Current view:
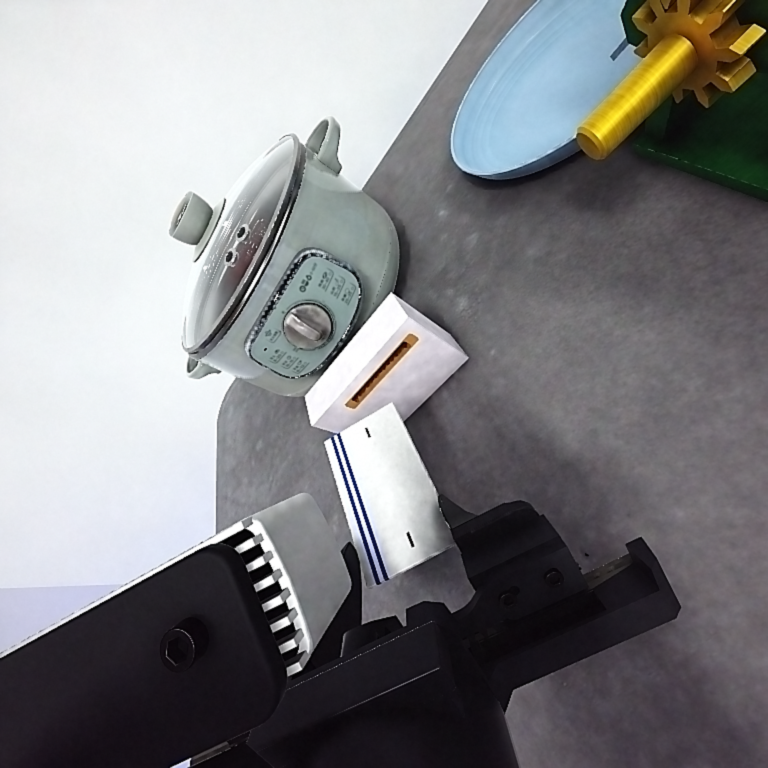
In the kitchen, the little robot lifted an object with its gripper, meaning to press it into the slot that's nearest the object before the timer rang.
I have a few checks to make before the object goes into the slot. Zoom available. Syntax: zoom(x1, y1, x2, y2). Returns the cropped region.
zoom(220, 340, 560, 680)
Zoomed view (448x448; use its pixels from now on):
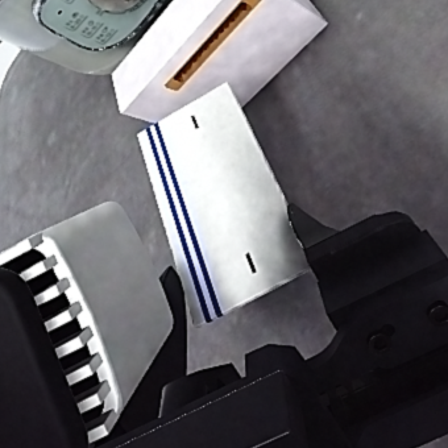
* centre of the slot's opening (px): (211, 44)
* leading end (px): (182, 108)
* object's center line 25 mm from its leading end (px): (198, 148)
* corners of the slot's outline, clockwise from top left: (242, 0), (253, 7), (183, 83), (172, 78)
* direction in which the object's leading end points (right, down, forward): [-0.35, -0.72, 0.61]
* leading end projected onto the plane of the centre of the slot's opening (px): (172, 79)

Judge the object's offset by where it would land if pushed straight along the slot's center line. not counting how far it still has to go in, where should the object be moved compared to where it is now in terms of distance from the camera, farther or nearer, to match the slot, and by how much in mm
nearer, 13.7 mm

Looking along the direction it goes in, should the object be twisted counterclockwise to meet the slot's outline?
Yes.

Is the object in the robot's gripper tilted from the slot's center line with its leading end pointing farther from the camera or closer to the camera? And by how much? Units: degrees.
6° closer
